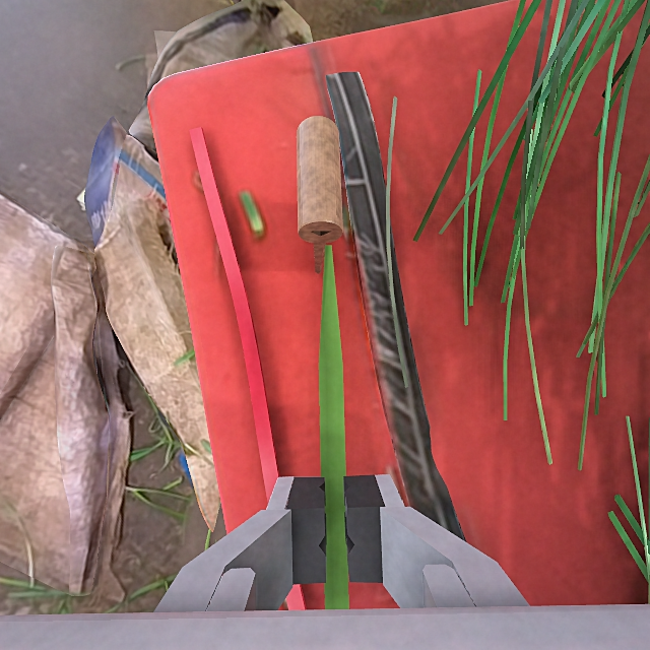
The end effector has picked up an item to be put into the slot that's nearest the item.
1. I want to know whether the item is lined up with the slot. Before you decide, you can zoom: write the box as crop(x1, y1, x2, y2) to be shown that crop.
crop(260, 190, 410, 340)
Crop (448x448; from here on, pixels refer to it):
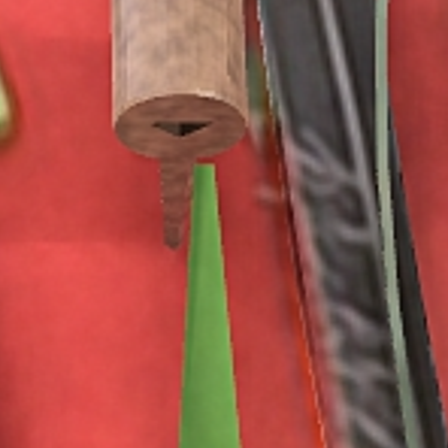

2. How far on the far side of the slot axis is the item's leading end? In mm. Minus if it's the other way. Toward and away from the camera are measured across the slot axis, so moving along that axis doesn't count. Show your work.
Leading end at [203, 165], slot at [180, 130]
Gap along the axis ≈ 6.2 mm
Pushed straight in, it lands at [201, 111]
Its miss has a component of 18.3 px closer to the camera
Scale that way ≈ 4.61 px/mm
Offset = 18.3 / 4.61 = 4.0 mm
Final answer: -4.0

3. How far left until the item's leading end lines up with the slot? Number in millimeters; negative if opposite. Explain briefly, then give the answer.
Leading end at [203, 165], slot at [180, 130]
Gap along the axis ≈ 6.2 mm
Pushed straight in, it lands at [201, 111]
Its miss has a component of 21.7 px right
Scale that way ≈ 9.05 px/mm
Offset = 21.7 / 9.05 = 2.4 mm
Final answer: 2.4

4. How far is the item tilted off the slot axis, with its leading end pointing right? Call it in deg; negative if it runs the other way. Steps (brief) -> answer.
Leading end at [203, 165]
20 mm back along its center line: [208, 352]
If it were straight, that would be at [209, 349]
The difference has a component of 0.9 px left
At about 9.58 px/mm, that's 0.9 / 9.58 = 0.1 mm
Its tail end leans asin(0.1 / 20) = 0° that way
Final answer: 0

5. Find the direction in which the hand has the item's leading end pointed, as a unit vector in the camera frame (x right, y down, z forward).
[-0.03, -1.00, 0.04]
